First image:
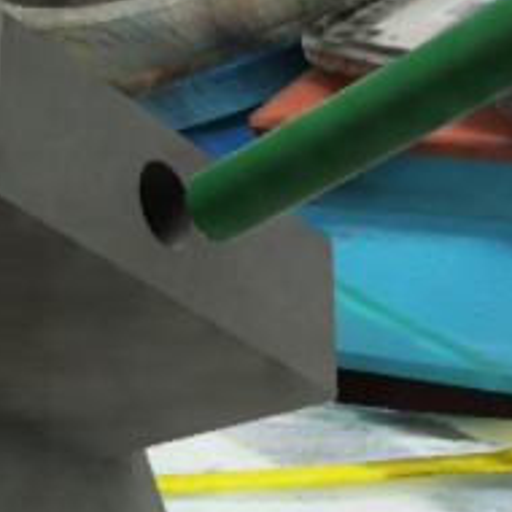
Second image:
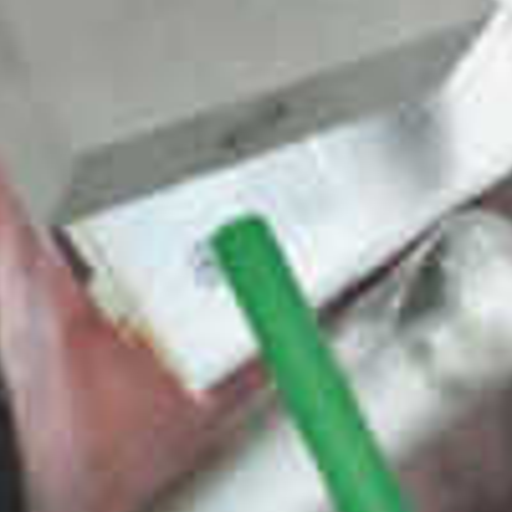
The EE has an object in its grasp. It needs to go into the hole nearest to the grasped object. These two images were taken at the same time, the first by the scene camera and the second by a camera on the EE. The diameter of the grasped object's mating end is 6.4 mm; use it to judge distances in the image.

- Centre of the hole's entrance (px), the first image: x=166, y=204
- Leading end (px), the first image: x=207, y=211
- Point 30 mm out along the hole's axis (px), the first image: x=467, y=108
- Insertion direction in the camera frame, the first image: [-0.85, 0.26, 0.46]
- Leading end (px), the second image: x=237, y=229
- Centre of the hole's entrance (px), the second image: x=255, y=126
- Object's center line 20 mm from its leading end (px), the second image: x=318, y=395
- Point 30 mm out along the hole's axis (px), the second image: x=404, y=376
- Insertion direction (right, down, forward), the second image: [-0.52, -0.80, 0.31]
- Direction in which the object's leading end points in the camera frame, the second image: [-0.45, -0.76, 0.47]
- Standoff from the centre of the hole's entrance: 8 mm
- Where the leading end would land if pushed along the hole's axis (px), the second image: x=200, y=165
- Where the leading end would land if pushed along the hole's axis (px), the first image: x=130, y=235

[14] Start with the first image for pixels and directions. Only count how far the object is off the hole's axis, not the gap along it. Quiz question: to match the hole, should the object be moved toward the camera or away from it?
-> Away from it

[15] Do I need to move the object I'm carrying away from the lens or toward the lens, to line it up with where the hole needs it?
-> I need to move it away from the lens.

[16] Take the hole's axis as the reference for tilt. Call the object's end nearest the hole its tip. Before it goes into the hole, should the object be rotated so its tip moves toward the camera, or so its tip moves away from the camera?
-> It should be rotated so its tip moves toward the camera.

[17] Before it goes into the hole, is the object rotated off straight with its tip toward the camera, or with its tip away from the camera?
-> It's rotated with its tip away from the camera.

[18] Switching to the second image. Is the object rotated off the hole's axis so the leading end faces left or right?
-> Right
